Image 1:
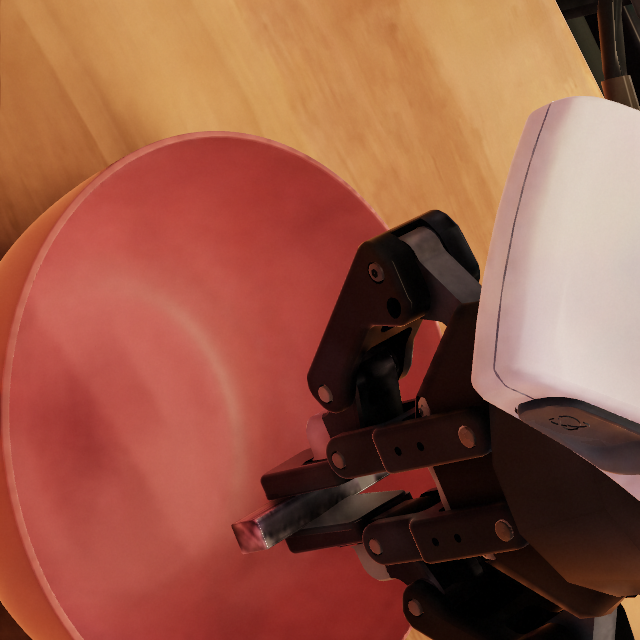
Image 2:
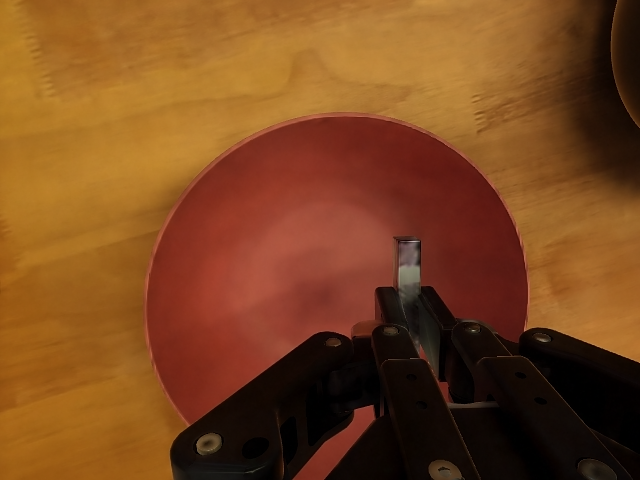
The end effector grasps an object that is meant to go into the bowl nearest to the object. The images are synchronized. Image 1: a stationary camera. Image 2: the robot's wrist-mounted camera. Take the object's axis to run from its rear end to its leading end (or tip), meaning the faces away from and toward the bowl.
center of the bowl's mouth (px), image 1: (252, 428)
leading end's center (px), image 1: (302, 499)
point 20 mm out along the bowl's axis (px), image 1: (300, 422)
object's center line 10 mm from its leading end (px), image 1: (326, 495)
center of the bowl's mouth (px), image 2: (345, 315)
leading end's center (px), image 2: (403, 301)
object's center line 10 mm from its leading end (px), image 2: (409, 308)
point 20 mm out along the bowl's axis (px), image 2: (354, 334)
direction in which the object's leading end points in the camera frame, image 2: [-0.02, -0.15, 0.99]
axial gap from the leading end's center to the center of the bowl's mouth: 3.2 mm
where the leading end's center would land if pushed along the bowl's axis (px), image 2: (401, 298)
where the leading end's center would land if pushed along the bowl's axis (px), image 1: (295, 499)

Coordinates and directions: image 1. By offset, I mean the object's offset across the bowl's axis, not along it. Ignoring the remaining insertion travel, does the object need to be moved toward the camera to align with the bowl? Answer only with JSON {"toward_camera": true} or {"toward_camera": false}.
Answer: {"toward_camera": true}

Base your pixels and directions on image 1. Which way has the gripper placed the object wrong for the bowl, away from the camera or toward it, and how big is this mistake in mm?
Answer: Away from the camera, 13.6 mm.

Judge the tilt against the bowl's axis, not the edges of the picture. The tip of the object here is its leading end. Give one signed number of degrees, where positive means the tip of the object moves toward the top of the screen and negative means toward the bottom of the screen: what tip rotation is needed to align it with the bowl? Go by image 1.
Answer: 4

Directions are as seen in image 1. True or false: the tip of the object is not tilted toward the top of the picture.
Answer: True

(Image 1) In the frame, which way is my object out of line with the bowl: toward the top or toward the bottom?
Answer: bottom
